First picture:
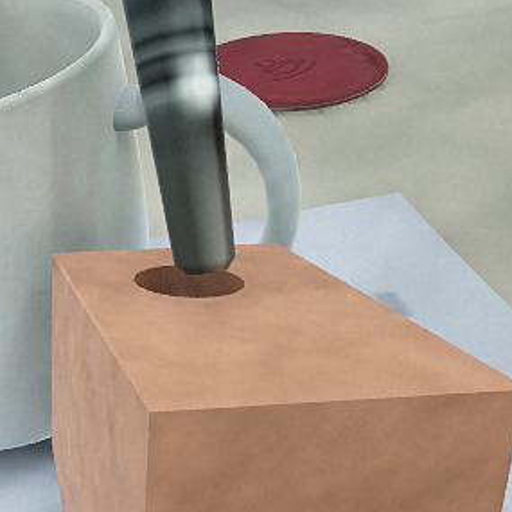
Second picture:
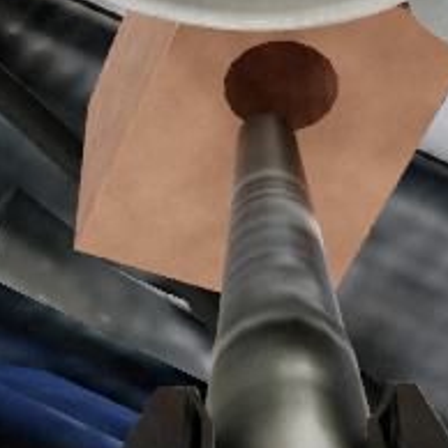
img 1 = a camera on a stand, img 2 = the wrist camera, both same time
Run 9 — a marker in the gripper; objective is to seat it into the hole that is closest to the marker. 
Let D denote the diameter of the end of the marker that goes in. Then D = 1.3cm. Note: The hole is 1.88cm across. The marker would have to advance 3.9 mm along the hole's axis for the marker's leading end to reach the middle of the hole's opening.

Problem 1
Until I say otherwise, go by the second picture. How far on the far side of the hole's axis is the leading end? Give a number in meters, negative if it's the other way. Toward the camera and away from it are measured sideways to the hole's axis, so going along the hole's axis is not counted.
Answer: 0.0072
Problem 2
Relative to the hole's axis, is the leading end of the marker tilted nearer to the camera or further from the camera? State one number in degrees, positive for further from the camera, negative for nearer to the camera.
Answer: 17
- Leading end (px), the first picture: (206, 272)
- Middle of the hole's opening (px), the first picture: (188, 280)
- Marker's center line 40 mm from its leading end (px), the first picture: (171, 31)
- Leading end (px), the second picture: (265, 136)
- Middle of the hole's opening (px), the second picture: (281, 87)
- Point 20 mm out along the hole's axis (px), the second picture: (286, 165)
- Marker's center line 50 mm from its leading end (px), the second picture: (275, 276)
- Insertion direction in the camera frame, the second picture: [0.05, -0.48, 0.88]
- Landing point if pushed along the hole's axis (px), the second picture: (265, 122)
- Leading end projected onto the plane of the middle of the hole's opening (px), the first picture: (205, 294)
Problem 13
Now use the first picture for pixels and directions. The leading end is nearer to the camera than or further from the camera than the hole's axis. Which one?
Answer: Nearer
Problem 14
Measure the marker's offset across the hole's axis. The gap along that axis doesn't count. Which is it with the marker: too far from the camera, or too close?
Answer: Too close to the camera, 7.2 mm.
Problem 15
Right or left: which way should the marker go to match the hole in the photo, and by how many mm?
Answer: Left, 2.9 mm
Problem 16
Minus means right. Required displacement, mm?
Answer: 2.9 mm
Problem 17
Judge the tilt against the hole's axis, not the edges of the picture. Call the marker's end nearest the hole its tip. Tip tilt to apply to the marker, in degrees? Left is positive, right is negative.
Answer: +11°
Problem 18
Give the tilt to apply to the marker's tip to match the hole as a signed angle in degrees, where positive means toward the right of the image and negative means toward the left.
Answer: -11°
